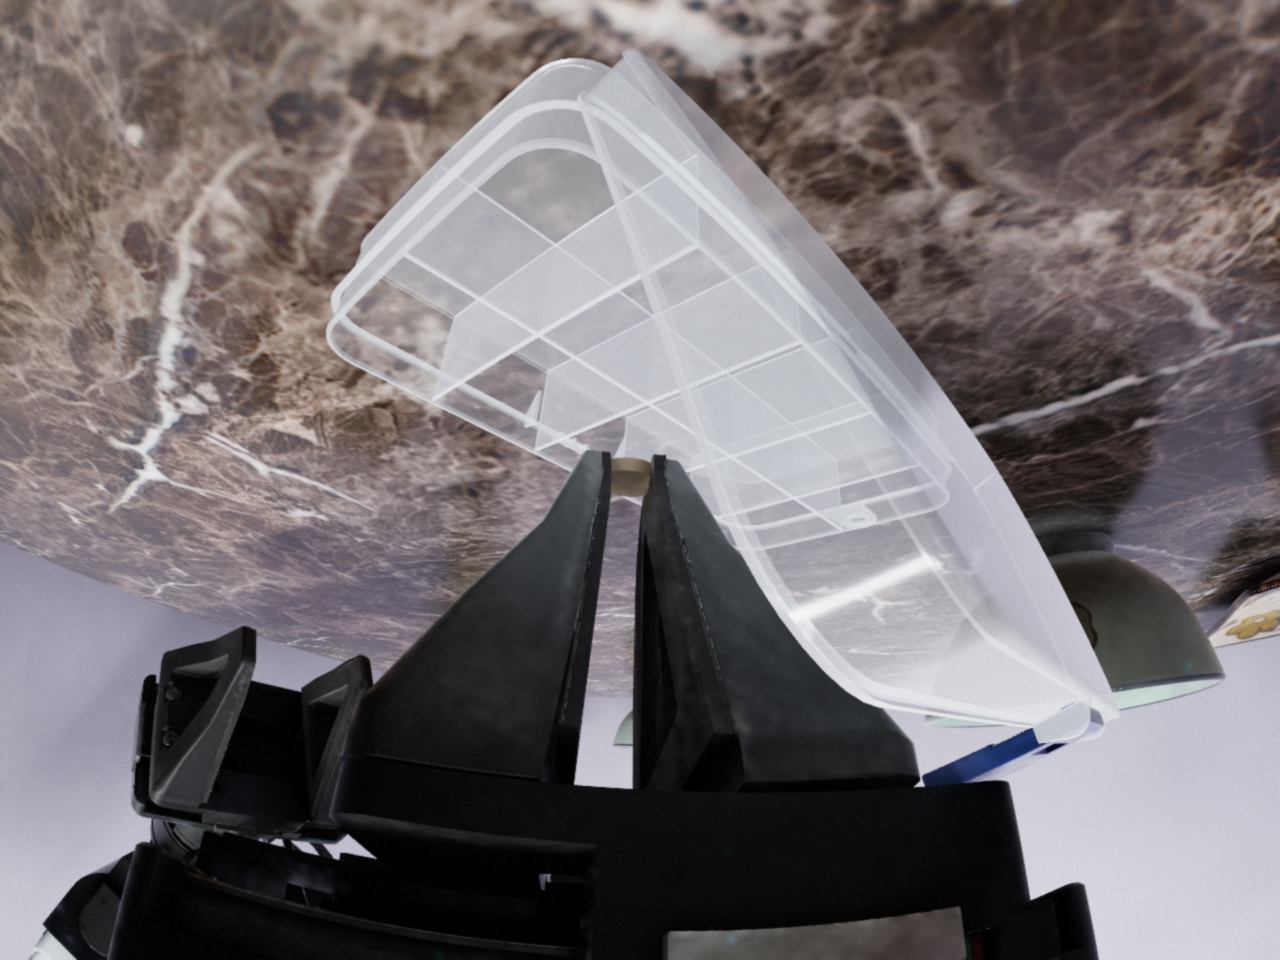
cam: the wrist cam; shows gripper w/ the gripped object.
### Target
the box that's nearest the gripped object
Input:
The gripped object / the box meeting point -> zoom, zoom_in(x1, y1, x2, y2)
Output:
zoom_in(460, 230, 810, 580)
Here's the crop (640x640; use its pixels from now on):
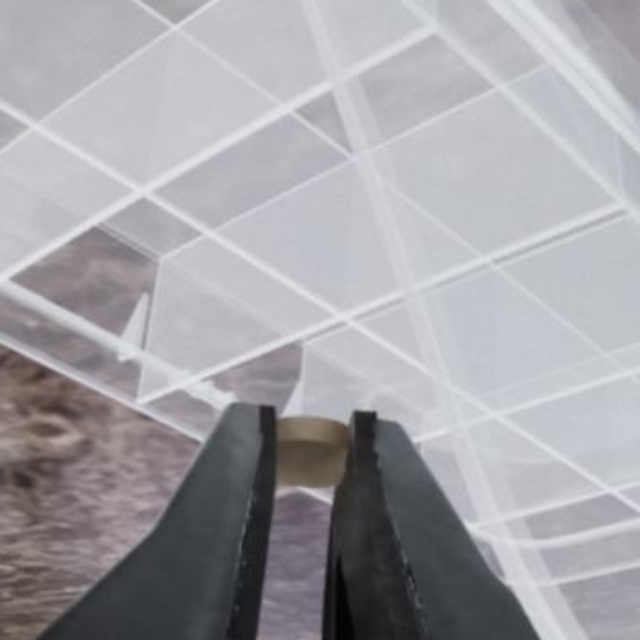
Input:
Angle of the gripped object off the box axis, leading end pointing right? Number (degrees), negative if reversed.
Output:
-0.2
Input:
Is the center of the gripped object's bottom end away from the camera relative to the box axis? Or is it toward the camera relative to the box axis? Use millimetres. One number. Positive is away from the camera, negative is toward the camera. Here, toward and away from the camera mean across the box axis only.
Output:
0
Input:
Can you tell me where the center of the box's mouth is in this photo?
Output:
x=313, y=409
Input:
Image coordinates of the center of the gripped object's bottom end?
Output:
x=309, y=429
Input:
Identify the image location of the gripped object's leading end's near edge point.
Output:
x=311, y=403
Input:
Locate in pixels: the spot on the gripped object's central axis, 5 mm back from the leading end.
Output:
x=306, y=470
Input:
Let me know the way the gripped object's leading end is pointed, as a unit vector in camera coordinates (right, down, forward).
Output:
[0.06, -0.90, 0.43]
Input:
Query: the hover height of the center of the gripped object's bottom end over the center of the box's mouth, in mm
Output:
2 mm
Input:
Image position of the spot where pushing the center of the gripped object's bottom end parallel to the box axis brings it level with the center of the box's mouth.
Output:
x=311, y=410
